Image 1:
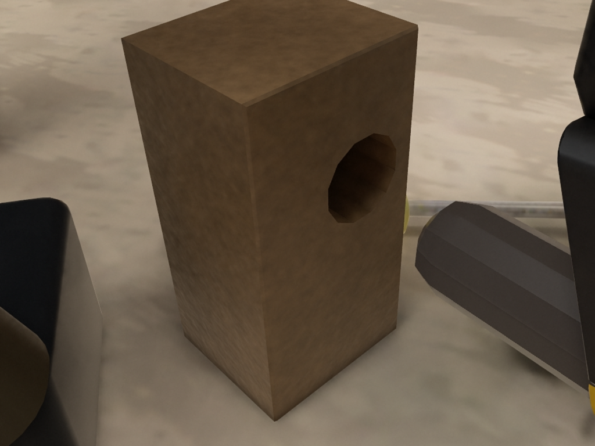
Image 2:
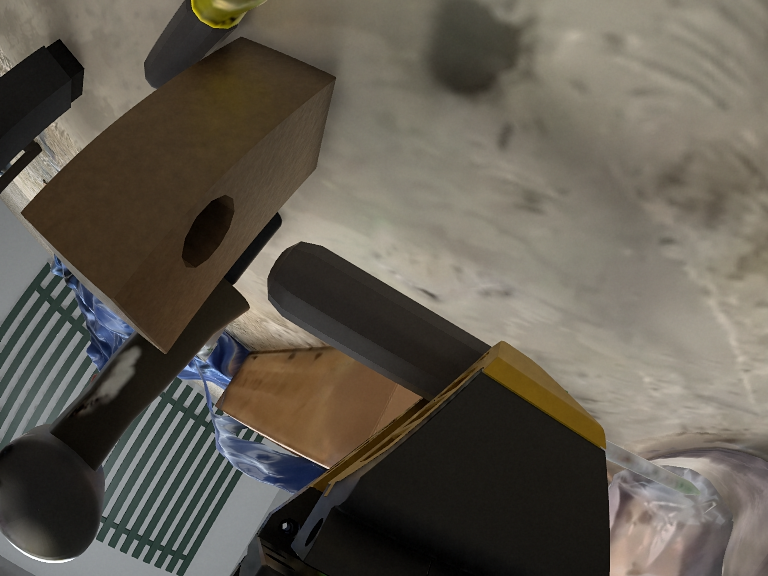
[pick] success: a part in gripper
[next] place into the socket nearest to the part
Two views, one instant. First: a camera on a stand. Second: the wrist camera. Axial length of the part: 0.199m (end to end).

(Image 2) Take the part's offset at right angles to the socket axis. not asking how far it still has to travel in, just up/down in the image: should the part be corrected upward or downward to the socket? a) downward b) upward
a
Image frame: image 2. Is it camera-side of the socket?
No.
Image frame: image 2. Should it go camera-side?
Yes.
